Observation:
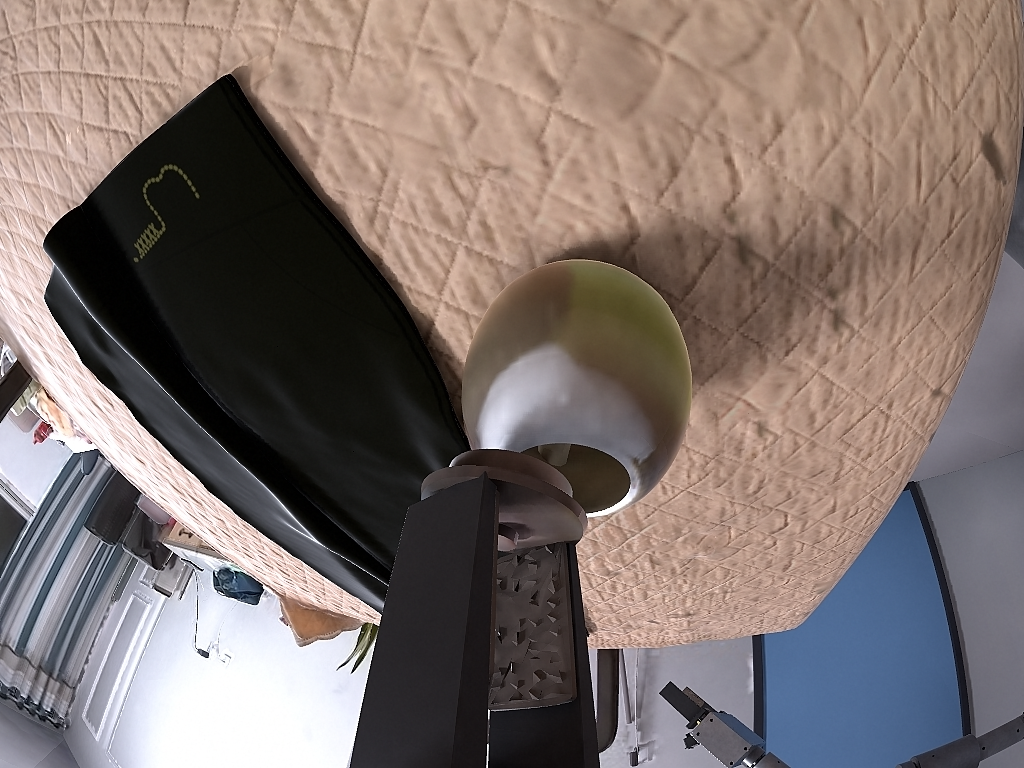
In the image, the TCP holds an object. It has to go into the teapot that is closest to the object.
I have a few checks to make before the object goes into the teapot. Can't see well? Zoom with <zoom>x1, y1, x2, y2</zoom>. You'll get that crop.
<zoom>400, 300, 820, 720</zoom>
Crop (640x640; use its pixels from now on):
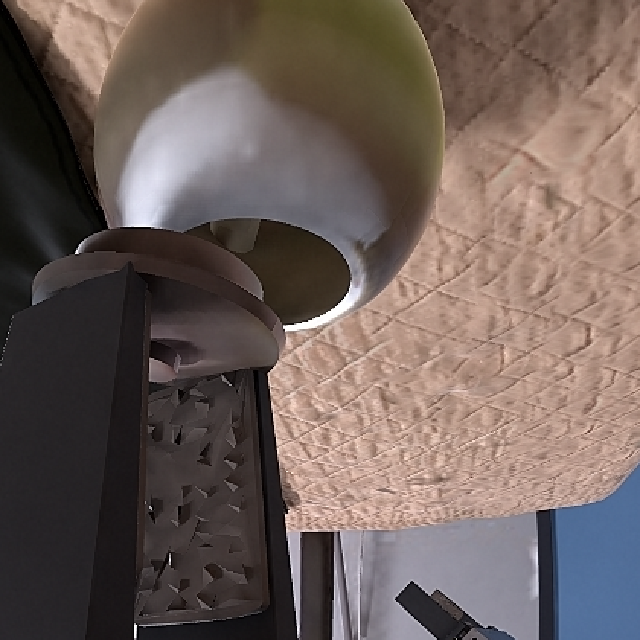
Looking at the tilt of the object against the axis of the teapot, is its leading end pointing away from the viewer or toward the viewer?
Toward
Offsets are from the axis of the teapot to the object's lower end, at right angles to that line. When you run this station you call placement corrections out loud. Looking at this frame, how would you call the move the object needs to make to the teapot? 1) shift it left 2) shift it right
2
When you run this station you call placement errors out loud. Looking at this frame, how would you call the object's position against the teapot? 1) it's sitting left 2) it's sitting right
1
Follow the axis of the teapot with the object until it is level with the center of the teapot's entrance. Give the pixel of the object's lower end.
(177, 234)
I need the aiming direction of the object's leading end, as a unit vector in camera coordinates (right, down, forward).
[0.21, -0.71, 0.67]
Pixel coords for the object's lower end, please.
(167, 283)
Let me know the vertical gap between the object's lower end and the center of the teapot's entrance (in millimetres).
11.5
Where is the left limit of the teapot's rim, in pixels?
(159, 263)
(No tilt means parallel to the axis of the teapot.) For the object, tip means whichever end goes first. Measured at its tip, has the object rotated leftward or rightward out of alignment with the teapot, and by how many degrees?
Rightward, 2°
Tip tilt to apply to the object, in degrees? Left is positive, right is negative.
+2°
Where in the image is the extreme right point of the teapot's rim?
(349, 291)
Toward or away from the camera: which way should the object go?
Away from the camera
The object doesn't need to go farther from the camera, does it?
Yes, it does.
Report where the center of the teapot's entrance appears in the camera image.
(255, 278)
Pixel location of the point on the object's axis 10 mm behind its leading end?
(154, 331)
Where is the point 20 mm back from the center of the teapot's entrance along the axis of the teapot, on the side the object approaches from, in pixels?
(244, 364)
